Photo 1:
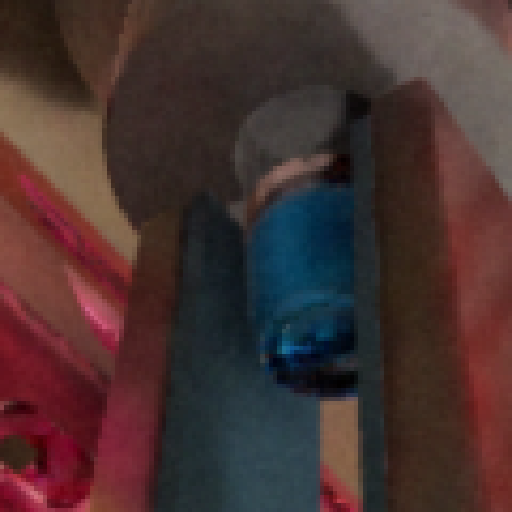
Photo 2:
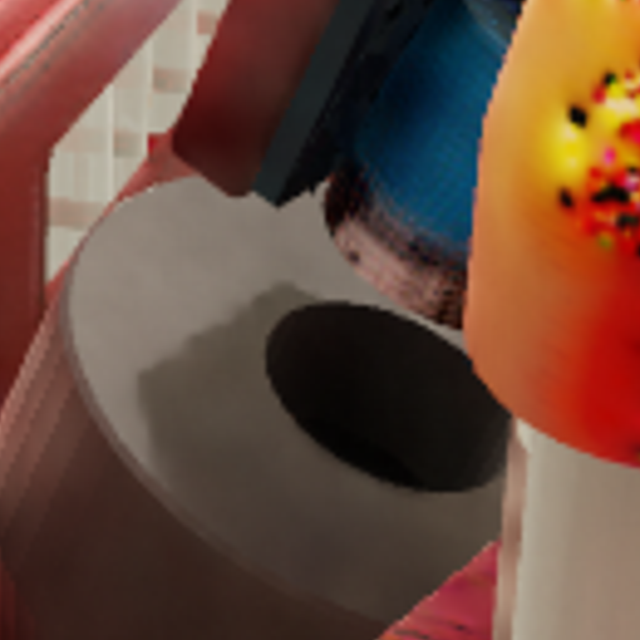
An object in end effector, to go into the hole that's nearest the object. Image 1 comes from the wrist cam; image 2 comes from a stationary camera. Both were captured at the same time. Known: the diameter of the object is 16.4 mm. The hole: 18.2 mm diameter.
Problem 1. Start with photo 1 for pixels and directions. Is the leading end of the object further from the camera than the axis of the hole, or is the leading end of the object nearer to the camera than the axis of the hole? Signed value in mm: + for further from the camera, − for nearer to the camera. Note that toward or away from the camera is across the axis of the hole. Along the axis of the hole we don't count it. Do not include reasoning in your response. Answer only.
-1.8

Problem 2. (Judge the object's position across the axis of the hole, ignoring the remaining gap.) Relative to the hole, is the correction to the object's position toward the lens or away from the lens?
Away from the lens

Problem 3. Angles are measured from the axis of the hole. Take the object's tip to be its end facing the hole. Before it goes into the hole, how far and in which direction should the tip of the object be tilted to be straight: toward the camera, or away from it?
2.8° away from the camera

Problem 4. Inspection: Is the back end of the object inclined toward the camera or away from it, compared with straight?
The back end is inclined 2.8° away from the camera.

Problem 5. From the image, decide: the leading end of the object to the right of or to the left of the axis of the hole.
right

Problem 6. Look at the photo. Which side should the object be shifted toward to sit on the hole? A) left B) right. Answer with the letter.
A

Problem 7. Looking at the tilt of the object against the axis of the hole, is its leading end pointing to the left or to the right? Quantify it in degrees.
left, 1.8 degrees

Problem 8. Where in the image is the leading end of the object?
(327, 215)

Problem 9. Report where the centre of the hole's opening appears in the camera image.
(319, 159)

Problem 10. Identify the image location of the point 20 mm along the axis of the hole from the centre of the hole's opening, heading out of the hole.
(320, 281)

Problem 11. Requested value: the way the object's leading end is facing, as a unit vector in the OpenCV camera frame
[-0.03, -0.69, 0.72]

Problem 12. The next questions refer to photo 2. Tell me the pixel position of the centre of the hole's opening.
(391, 395)

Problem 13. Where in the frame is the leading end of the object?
(436, 254)

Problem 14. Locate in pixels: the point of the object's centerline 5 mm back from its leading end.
(469, 194)

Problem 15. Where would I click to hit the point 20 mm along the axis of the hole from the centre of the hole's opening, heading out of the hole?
(514, 172)

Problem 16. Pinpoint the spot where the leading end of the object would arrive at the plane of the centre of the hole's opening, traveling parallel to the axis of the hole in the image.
(364, 387)

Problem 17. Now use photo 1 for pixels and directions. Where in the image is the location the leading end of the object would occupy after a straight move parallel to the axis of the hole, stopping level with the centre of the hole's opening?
(326, 145)
